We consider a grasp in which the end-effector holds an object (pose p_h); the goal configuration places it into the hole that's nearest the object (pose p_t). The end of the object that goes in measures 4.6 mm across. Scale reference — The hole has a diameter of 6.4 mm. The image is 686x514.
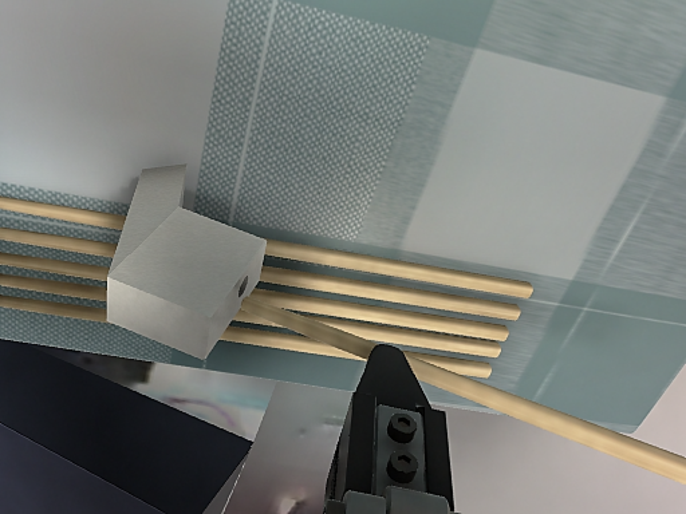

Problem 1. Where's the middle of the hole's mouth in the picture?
(243, 286)
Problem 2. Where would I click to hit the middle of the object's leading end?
(242, 302)
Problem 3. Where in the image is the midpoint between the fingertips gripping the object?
(385, 349)
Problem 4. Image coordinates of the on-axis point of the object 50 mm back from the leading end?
(414, 367)
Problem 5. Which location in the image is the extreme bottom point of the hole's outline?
(238, 297)
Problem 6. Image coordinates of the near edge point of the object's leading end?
(240, 301)
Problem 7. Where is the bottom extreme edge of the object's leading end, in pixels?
(239, 309)
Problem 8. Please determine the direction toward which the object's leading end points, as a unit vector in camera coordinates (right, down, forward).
[-0.93, -0.33, 0.17]
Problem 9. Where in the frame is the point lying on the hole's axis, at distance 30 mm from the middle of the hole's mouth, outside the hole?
(343, 325)
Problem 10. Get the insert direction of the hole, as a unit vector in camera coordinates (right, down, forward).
[-0.93, -0.35, 0.10]
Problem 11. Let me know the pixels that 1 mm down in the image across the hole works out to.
3.6
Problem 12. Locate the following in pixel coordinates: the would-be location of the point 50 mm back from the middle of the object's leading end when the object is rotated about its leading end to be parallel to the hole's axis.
(413, 369)
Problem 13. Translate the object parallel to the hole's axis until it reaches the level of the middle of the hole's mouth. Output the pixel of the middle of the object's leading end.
(235, 299)
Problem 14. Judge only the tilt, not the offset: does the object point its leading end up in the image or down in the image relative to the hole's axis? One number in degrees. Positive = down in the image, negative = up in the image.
+1
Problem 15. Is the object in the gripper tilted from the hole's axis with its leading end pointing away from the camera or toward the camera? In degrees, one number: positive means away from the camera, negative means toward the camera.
+4
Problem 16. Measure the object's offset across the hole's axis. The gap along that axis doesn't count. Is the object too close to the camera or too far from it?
Too close
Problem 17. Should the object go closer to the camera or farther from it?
Farther
